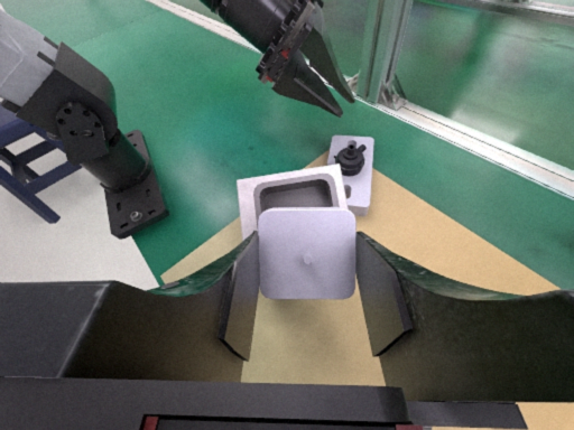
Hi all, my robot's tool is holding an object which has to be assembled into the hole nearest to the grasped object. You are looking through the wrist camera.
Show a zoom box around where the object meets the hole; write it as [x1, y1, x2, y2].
[170, 140, 440, 410]
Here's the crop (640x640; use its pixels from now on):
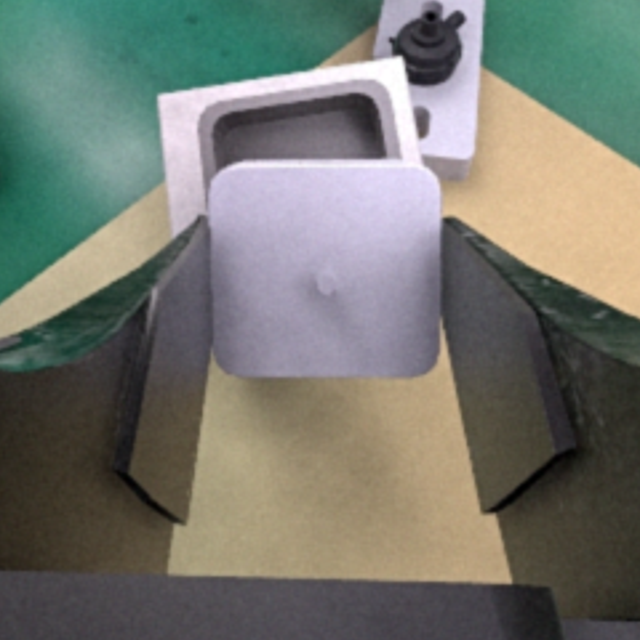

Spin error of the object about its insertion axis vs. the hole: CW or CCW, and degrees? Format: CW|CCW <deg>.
CW 7.8

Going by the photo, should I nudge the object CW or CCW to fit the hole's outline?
Nudge it 7.8° CCW.

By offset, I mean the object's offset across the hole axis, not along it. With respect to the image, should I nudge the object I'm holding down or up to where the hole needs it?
up

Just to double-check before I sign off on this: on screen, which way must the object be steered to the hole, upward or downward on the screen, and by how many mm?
Upward, 25 mm

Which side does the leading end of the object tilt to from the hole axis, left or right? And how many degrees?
left, 2.5 degrees

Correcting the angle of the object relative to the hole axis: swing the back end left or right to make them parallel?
left

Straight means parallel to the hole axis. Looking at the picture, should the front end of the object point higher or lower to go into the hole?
lower

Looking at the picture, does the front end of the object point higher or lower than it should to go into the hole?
higher
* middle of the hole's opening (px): (302, 179)
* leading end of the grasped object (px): (321, 254)
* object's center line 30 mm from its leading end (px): (326, 283)
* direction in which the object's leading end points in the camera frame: [0.04, -0.08, 1.00]

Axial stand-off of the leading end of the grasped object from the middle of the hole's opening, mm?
Can't tell exactly from nearly end-on: about 16 to 35 mm. A side view would settle it.
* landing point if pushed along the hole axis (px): (322, 257)
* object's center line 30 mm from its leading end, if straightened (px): (319, 248)
